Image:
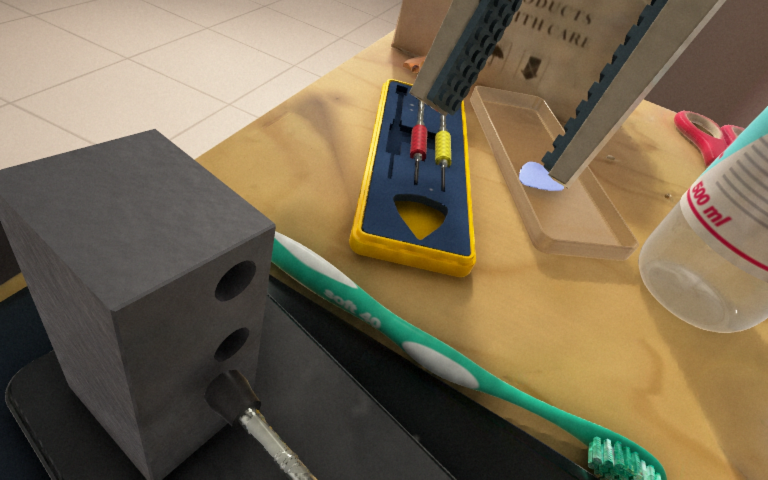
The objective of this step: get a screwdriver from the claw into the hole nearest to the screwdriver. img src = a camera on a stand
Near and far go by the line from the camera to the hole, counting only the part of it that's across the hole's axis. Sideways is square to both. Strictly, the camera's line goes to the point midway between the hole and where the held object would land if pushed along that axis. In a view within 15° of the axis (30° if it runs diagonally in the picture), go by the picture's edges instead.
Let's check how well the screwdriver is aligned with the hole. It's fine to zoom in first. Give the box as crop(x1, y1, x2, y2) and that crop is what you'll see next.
crop(80, 240, 320, 480)
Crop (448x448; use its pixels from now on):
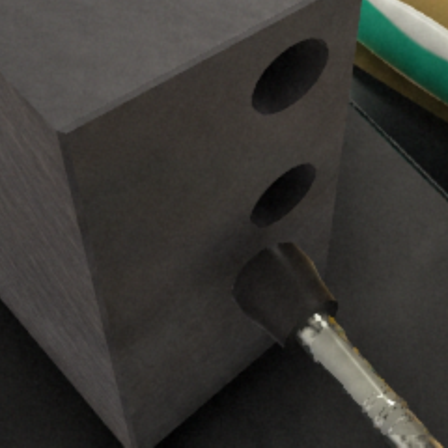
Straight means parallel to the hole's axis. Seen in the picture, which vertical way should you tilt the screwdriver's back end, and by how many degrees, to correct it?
Up, 3°
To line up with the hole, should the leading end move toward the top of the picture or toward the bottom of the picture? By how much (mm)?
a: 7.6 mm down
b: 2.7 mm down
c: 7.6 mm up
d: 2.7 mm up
c
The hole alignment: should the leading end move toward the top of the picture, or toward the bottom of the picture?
up
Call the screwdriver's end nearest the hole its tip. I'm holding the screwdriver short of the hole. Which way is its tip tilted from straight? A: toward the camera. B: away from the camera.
B
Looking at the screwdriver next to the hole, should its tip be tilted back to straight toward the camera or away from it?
Its tip should be tilted back toward the camera.
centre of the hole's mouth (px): [284, 195]
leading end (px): [262, 268]
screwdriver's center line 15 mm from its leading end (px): [338, 356]
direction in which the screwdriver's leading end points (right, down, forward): [-0.73, -0.54, 0.42]
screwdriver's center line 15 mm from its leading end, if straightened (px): [347, 353]
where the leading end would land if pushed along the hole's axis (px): [237, 243]
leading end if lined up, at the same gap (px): [308, 218]
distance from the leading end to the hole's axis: 7.6 mm
